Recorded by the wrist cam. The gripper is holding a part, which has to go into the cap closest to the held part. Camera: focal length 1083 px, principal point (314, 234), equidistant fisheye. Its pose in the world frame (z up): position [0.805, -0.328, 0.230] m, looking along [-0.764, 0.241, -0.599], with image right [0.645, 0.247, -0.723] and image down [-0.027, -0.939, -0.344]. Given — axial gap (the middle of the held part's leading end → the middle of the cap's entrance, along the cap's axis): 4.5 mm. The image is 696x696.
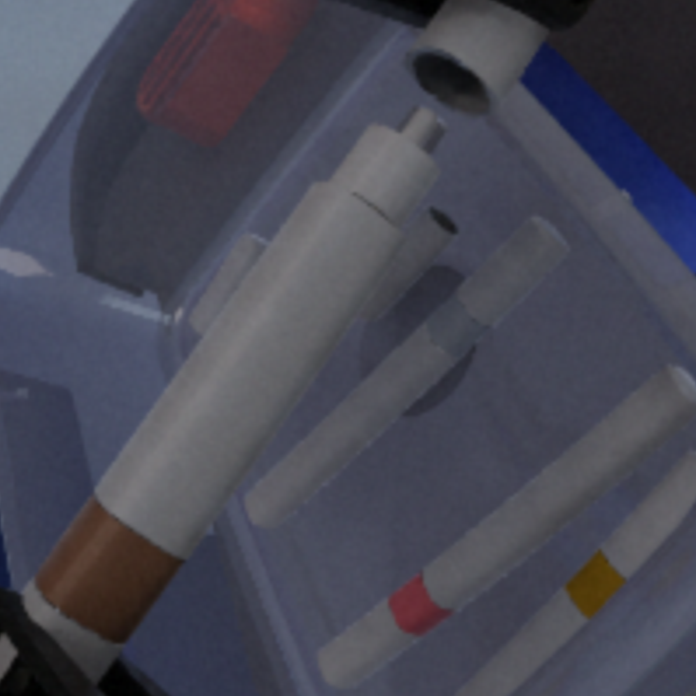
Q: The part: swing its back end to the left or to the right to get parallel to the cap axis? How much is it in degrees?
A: Right, 1°
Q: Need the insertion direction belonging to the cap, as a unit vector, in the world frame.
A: [0.18, 0.94, -0.29]
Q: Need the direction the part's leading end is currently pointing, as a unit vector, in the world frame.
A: [0.25, 0.94, -0.24]
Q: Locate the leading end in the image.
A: (431, 110)
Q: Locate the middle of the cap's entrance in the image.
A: (451, 83)
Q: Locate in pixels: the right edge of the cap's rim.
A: (488, 109)
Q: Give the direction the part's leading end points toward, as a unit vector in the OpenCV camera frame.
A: [0.57, -0.80, 0.18]
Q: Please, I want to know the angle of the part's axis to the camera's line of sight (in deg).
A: 71°
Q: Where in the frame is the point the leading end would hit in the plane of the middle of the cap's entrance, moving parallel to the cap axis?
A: (450, 83)
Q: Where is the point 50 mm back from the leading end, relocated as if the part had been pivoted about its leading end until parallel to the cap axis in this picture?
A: (193, 455)
